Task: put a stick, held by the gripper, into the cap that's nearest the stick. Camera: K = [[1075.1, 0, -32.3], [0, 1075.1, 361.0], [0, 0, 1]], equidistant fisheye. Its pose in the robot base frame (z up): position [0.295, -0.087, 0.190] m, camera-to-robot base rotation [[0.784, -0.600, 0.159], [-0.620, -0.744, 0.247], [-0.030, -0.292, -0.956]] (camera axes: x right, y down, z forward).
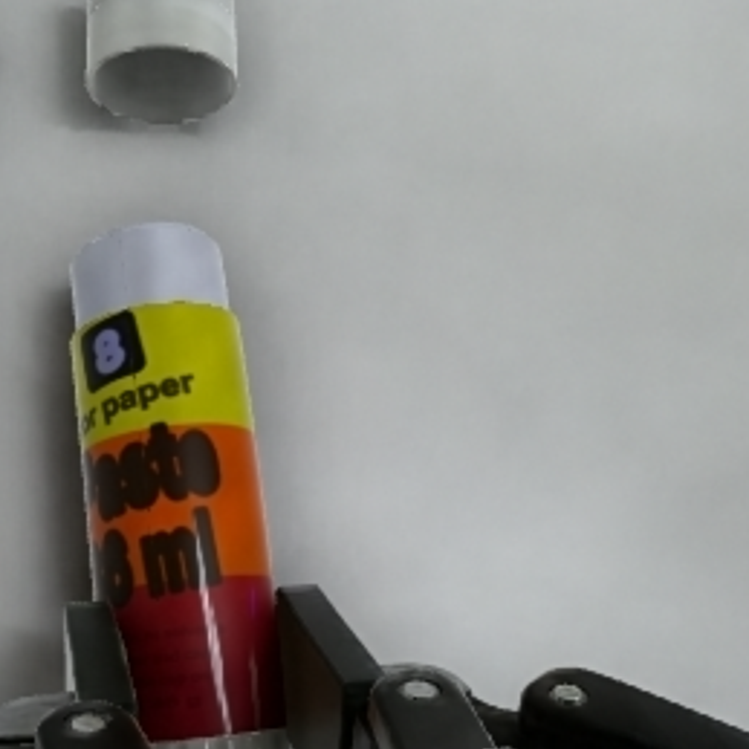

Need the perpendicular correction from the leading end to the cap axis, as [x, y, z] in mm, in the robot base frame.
[2.2, -2.1, 0.7]

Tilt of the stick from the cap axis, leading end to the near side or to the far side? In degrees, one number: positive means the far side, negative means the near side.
1

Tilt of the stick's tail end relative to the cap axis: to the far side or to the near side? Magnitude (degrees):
Near side, 1°

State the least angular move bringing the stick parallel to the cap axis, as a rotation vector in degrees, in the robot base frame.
[2, -2, -8]

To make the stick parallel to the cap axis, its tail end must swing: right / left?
Left

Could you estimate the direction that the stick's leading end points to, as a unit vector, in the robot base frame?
[0.57, 0.82, -0.04]
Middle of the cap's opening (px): [161, 86]
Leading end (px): [143, 250]
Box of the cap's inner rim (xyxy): [90, 47, 232, 122]
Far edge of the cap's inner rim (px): [161, 122]
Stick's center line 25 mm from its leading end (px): [161, 384]
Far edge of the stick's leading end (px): [144, 277]
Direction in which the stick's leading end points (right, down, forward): [-0.06, -0.94, 0.33]
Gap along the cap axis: 34.0 mm
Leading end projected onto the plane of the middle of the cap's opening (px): [145, 87]
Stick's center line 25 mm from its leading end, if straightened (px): [140, 386]
